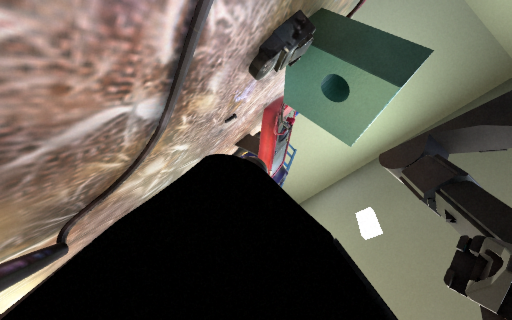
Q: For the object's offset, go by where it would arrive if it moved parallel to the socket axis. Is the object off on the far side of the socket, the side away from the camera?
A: Yes
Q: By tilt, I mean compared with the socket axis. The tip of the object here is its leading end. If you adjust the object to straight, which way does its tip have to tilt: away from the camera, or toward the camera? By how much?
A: Toward the camera, 16 degrees
